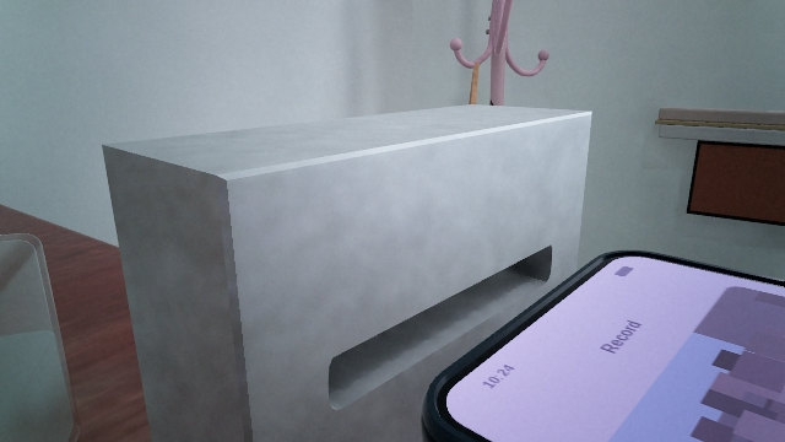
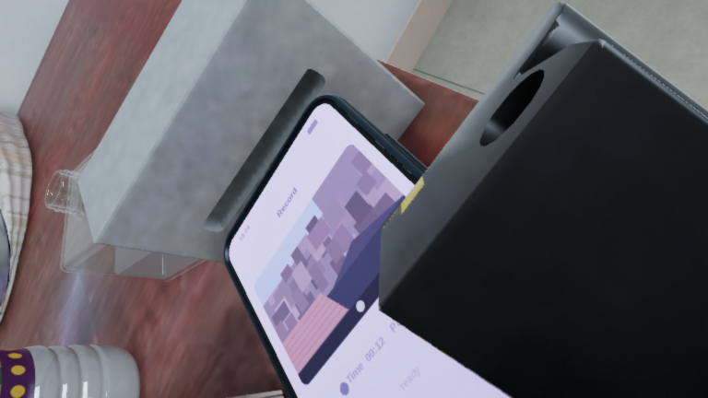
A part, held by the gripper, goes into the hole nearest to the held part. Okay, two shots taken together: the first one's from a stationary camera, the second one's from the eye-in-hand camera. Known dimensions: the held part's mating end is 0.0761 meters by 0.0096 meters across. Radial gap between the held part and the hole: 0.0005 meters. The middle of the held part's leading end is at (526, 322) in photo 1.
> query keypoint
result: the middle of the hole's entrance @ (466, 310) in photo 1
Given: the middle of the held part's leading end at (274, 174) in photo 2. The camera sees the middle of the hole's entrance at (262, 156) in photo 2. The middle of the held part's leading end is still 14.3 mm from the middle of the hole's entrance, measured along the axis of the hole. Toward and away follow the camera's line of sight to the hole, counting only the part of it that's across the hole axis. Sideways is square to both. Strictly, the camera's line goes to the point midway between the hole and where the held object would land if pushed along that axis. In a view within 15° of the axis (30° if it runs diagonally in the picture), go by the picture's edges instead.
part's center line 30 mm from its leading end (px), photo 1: (694, 382)
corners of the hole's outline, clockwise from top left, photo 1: (326, 360), (553, 243), (550, 280), (329, 416)
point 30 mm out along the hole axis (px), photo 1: (604, 362)
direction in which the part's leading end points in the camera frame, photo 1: [-0.71, -0.18, 0.68]
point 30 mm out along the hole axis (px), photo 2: (298, 200)
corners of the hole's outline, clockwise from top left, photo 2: (309, 66), (328, 79), (221, 233), (199, 228)
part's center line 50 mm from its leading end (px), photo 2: (342, 269)
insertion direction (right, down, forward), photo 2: [-0.54, -0.58, 0.60]
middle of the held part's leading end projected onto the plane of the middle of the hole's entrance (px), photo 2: (258, 153)
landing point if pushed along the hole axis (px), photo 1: (467, 301)

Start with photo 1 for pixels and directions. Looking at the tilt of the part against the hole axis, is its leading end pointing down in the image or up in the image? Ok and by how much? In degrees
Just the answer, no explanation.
0 degrees

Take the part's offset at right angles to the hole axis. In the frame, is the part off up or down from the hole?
up

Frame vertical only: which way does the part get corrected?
Toward the bottom

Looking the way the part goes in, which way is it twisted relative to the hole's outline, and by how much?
Counterclockwise, 5°

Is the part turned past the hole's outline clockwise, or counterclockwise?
counterclockwise

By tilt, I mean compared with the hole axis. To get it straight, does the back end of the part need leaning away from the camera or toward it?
Away from the camera

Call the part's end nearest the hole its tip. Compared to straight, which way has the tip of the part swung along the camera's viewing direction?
Away from the camera

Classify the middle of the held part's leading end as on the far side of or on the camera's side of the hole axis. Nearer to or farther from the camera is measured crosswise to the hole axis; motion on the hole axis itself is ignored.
camera's side
